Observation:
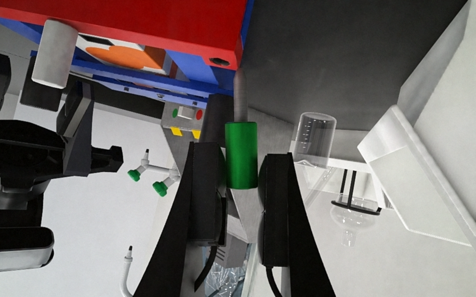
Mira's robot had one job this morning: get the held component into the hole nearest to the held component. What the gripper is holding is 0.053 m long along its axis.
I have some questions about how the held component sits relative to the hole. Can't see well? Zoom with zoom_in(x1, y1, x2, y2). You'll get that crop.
zoom_in(190, 10, 310, 130)
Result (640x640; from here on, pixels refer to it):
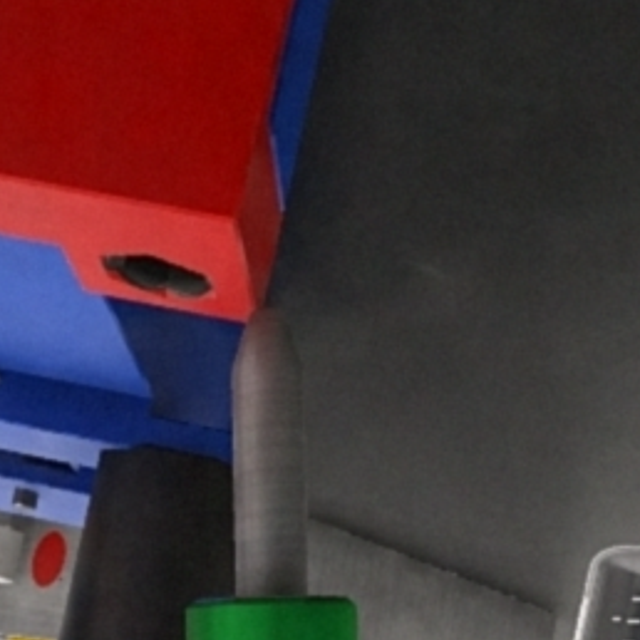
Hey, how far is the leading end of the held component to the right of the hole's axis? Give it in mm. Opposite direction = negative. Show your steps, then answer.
Leading end at (266, 310), hole at (157, 277)
Gap along the axis ≈ 0.7 mm
Pushed straight in, it lands at (268, 302)
Its miss has a component of 113.7 px right
Scale that way ≈ 12.11 px/mm
Offset = 113.7 / 12.11 = 9.4 mm
Final answer: +9.4
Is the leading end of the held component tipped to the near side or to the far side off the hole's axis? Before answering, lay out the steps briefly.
If it were straight, the held component would be seen about 73° from end-on
It's seen about 76° from end-on
Its tail end leans 76 - 73 = 3° to the far side, so its leading end points to the near side
Final answer: Near side
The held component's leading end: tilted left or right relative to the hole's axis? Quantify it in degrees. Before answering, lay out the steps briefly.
Leading end at (266, 310)
20 mm back along its center line: (271, 552)
If it were straight, that would be at (215, 544)
The difference has a component of 57.3 px right
At about 12.05 px/mm, that's 57.3 / 12.05 = 4.8 mm
Its tail end leans asin(4.8 / 20) = 14° that way, so its leading end points left
Final answer: 14° left
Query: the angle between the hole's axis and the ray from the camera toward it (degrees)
73
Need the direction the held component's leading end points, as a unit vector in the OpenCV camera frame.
[-0.02, -1.00, -0.03]
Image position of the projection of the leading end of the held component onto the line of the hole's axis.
(155, 285)
